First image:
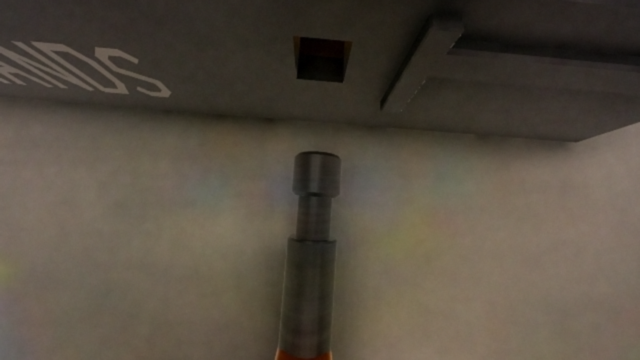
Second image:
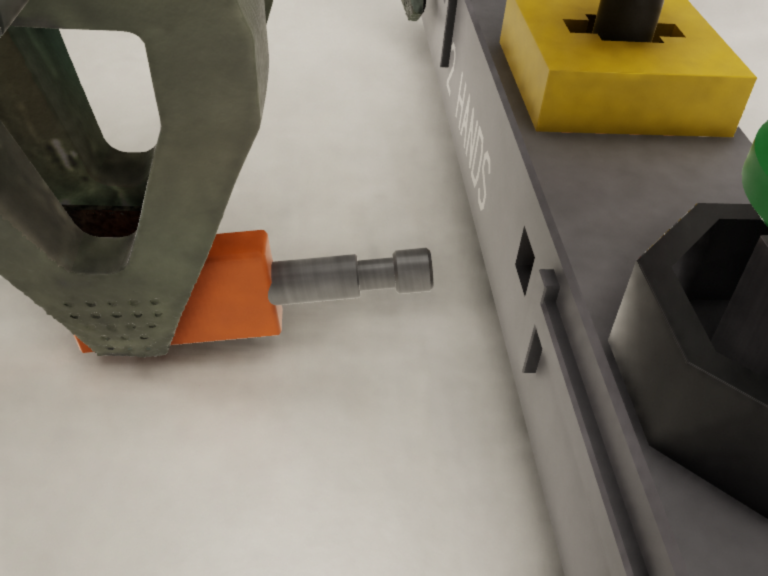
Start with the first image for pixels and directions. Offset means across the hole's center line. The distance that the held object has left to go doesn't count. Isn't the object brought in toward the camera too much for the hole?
No

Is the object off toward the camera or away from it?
away

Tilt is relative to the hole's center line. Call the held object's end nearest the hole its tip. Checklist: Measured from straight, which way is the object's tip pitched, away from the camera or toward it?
The tip is pitched 7° toward the camera.

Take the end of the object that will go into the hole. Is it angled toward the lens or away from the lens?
Toward the lens
